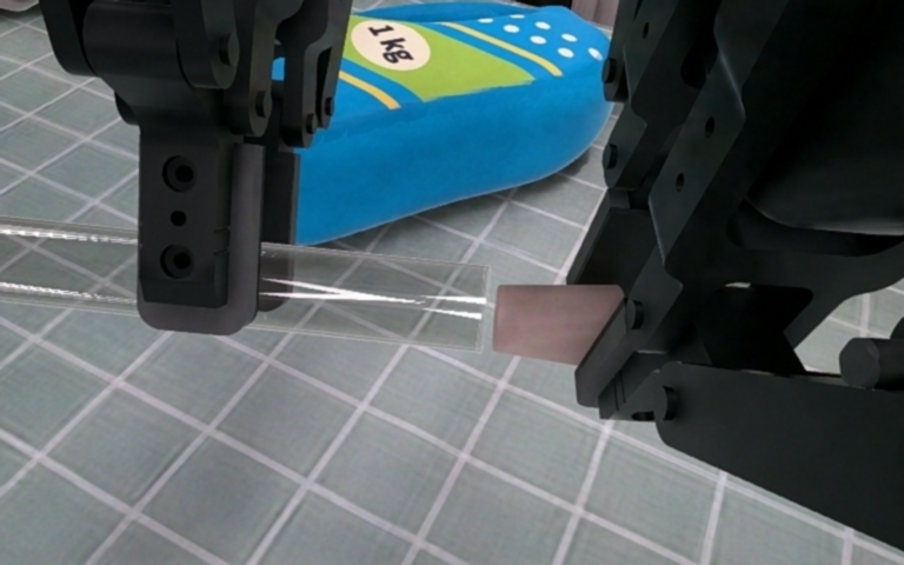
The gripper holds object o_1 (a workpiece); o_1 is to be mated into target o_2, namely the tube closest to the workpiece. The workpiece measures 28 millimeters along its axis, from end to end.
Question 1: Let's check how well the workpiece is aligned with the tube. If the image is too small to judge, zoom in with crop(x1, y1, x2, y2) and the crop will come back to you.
crop(430, 220, 640, 430)
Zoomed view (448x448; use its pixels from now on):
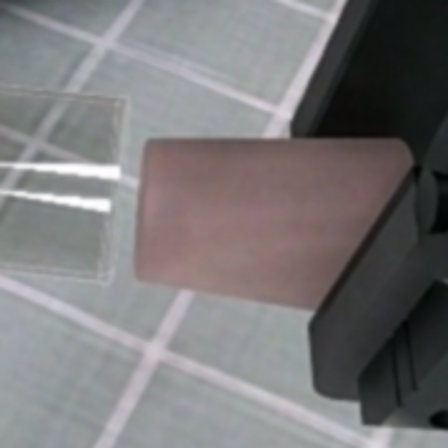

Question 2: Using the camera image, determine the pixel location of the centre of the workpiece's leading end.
(139, 209)

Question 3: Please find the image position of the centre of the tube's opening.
(120, 190)

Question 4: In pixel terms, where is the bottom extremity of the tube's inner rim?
(111, 273)

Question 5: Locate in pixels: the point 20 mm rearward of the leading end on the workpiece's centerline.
(325, 225)

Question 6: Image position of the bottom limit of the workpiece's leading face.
(133, 282)

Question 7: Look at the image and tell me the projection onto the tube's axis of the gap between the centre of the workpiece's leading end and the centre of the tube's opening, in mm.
2.5 mm

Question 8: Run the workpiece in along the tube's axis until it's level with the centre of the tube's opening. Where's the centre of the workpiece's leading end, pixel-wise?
(116, 206)

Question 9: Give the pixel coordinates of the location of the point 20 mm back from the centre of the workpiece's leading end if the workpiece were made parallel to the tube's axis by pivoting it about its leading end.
(324, 229)

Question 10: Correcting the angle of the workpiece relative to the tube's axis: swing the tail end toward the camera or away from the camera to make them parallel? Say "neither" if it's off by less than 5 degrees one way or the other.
neither

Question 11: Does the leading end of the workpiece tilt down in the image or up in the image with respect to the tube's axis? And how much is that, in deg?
Down, 1 degree

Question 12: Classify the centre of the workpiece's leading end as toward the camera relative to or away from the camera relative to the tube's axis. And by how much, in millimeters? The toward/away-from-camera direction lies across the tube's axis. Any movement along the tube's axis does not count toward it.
Unclear from this view: probably between 6.0 mm toward and 24.0 mm away. A closer look or another angle would help.

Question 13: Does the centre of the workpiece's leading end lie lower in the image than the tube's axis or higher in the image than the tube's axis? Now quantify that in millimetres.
Lower, 1.7 mm

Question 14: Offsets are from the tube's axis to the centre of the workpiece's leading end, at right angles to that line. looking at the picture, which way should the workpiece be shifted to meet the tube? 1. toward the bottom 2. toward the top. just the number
2
